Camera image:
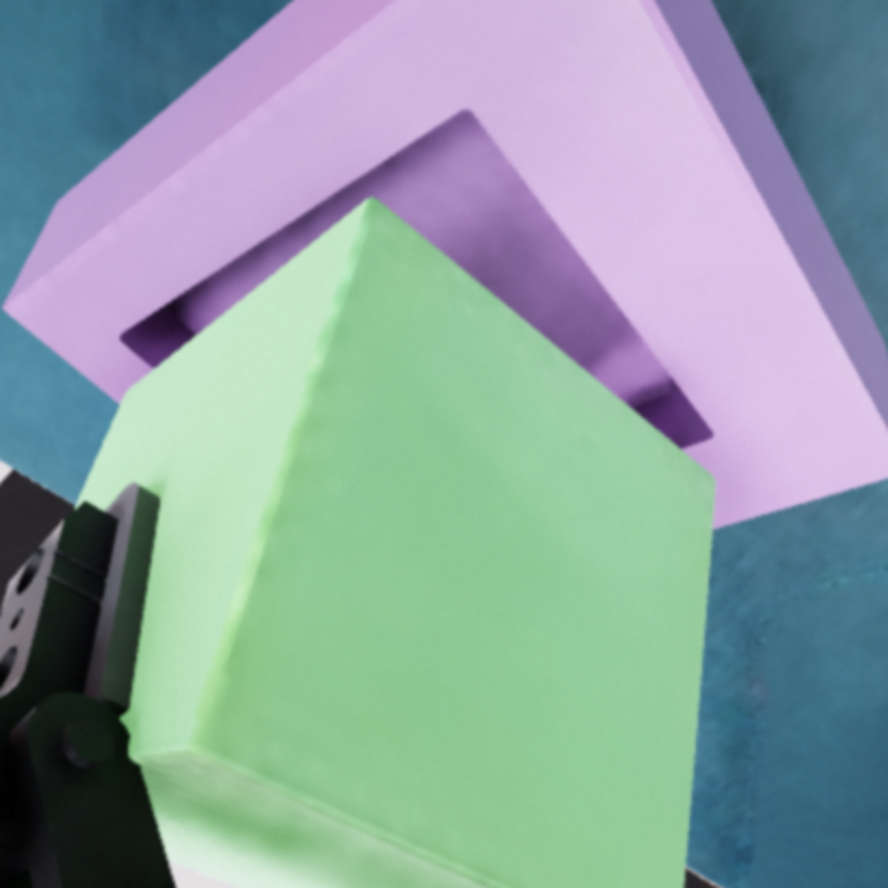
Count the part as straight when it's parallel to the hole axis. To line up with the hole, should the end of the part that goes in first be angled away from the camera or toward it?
away
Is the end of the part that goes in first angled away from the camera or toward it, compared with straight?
toward
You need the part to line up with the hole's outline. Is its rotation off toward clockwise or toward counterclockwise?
It's off toward counterclockwise.
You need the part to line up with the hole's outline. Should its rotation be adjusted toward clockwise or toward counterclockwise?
It should be adjusted toward clockwise.
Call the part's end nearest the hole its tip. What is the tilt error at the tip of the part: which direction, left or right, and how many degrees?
Right, 5°
